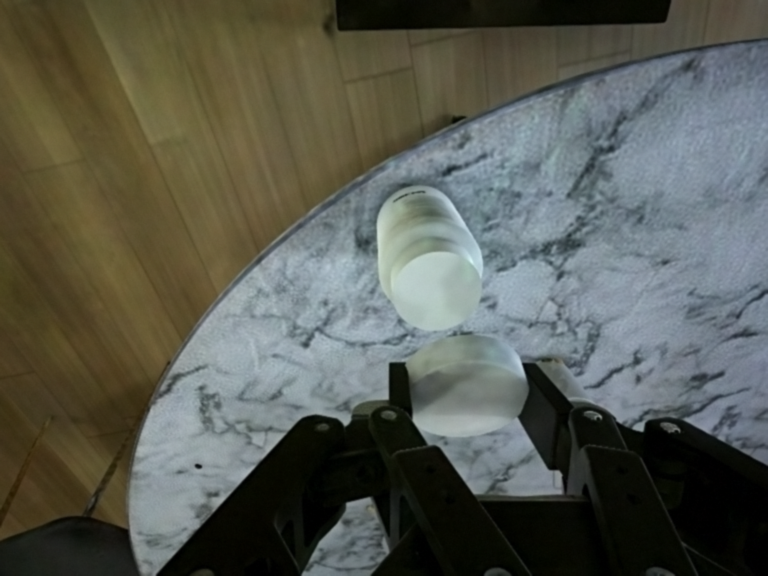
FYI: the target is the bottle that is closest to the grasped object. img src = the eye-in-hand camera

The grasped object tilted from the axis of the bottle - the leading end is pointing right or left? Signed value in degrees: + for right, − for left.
4

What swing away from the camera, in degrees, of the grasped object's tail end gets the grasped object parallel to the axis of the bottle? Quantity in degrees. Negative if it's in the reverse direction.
-10

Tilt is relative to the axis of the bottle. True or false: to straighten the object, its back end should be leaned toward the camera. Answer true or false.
true

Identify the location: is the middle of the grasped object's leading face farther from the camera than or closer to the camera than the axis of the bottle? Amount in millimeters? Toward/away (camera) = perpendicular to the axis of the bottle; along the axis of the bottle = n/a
farther, 18.1 mm

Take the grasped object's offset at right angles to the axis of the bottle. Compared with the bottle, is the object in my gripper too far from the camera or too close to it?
It's too far from the camera.
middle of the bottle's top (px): [437, 293]
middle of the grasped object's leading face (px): [460, 375]
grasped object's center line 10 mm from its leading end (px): [465, 397]
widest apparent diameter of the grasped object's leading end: 121 px
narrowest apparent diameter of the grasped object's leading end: 76 px
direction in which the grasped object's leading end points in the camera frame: [-0.01, -0.63, 0.78]
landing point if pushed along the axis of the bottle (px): [445, 325]
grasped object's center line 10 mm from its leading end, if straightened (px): [466, 393]
